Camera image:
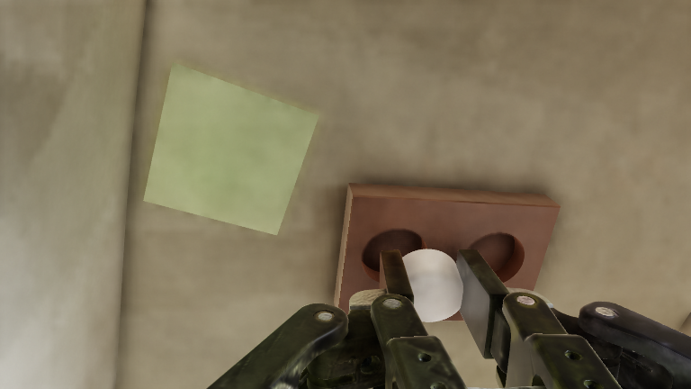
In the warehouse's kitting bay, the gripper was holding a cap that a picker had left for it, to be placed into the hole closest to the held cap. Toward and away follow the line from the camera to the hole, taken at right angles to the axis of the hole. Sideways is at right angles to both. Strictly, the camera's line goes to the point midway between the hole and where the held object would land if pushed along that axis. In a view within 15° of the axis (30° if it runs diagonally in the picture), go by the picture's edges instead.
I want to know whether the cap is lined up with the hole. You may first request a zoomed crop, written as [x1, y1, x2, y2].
[320, 180, 510, 370]
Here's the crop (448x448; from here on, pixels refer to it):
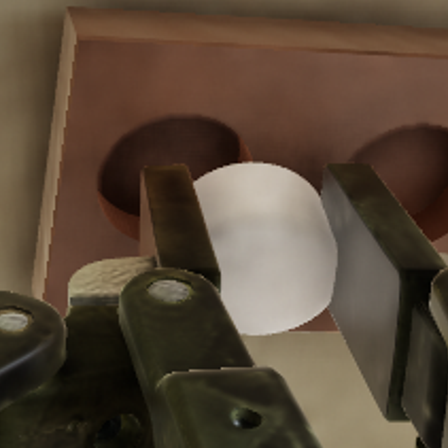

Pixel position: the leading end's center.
[247, 223]

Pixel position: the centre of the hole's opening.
[175, 181]

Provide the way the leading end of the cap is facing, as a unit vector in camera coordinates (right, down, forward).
[0.01, -0.45, 0.89]

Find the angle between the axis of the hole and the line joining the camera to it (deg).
34°

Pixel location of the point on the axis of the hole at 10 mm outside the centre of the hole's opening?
[190, 214]

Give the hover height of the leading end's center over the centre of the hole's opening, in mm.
7 mm

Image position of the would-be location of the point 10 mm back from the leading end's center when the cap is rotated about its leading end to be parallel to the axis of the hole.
[266, 259]

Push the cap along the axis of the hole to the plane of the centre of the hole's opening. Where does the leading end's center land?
[235, 199]

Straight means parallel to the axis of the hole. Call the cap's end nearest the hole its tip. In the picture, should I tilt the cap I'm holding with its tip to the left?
Yes

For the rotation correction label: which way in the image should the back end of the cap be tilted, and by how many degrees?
Right, 8°

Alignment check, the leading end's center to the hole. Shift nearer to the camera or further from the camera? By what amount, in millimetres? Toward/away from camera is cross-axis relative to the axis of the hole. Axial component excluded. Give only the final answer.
nearer, 8 mm

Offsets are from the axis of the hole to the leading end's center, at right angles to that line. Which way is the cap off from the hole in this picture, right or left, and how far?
Right, 8 mm

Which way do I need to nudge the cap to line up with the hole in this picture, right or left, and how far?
Left, 8 mm
